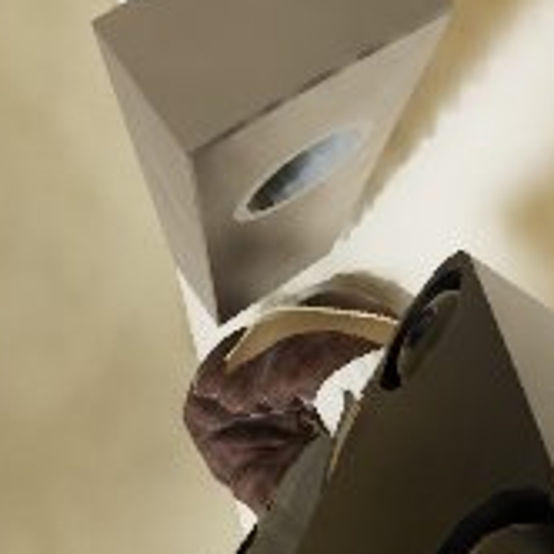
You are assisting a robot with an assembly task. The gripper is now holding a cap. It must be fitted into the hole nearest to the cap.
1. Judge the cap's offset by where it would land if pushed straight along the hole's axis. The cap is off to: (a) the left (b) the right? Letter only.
a

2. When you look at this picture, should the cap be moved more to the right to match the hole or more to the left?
right

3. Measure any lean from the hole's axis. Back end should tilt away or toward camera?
away

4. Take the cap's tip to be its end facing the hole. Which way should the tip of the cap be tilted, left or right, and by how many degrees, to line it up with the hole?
Left, 5 degrees

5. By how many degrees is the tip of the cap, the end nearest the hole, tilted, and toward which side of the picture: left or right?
5° to the right
